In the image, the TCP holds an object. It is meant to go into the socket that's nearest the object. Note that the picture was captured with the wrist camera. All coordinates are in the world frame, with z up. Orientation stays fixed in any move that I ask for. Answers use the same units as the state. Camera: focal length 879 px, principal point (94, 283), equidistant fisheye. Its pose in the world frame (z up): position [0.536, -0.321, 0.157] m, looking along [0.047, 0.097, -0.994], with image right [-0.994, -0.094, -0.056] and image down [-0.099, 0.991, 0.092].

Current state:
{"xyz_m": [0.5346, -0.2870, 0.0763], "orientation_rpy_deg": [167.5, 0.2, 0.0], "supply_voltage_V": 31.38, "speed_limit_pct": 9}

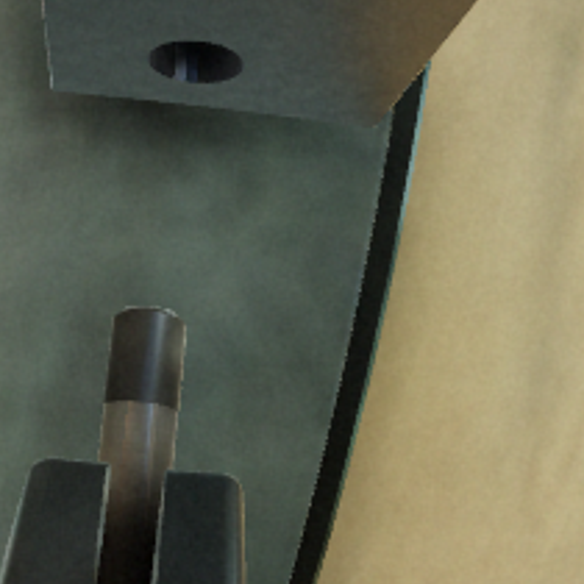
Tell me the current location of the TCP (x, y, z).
[0.5346, -0.2870, 0.0763]
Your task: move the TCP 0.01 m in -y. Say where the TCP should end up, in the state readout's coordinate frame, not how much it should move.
[0.5346, -0.2970, 0.0763]
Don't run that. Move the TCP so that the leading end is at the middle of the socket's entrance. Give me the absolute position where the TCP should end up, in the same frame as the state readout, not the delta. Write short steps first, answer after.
Now at [0.5346, -0.2870, 0.0763]
Move by [-0.0025, -0.0276, -0.0037]
x: 0.5346 - 0.0025 = 0.5321
y: -0.2870 - 0.0276 = -0.3146
z: 0.0763 - 0.0037 = 0.0726
So: [0.5321, -0.3146, 0.0726]
